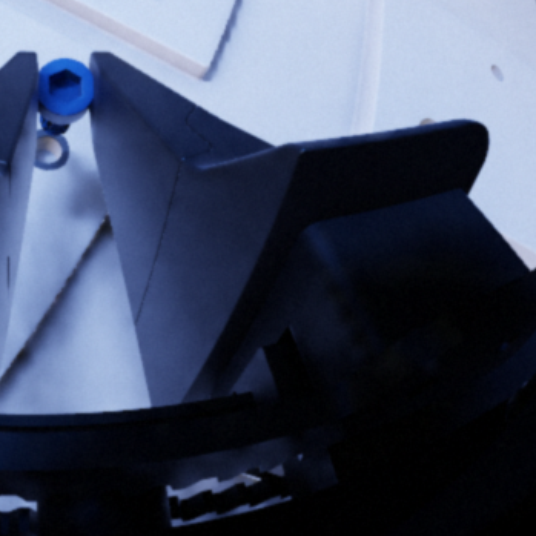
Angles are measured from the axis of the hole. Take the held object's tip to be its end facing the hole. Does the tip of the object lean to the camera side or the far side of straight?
It leans to the far side, by 13°.
